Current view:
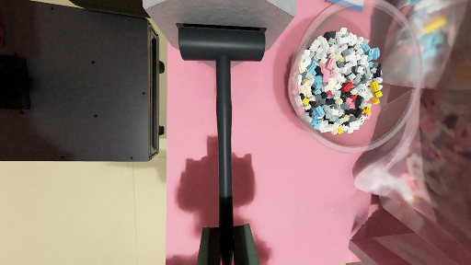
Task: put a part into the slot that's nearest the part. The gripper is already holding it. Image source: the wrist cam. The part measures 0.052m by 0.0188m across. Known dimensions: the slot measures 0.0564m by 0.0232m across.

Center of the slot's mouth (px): [222, 34]
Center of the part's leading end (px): [222, 30]
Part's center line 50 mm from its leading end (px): [224, 109]
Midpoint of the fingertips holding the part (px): [226, 237]
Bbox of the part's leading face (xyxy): [179, 24, 262, 34]
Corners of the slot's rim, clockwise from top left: [175, 22], [267, 27], [258, 43], [184, 40]
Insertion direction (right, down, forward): [-0.01, -0.99, -0.13]
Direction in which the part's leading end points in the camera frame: [-0.01, -0.99, -0.14]
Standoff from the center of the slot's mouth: 0.001 m
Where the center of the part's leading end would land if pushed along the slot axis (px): [222, 28]
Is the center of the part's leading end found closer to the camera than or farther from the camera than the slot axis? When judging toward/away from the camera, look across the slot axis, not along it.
Closer
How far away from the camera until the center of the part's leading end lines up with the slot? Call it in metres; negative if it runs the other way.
+0.007
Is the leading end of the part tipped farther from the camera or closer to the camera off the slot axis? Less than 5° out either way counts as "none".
none
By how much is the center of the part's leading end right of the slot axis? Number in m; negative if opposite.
0.000
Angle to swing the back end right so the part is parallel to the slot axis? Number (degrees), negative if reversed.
0
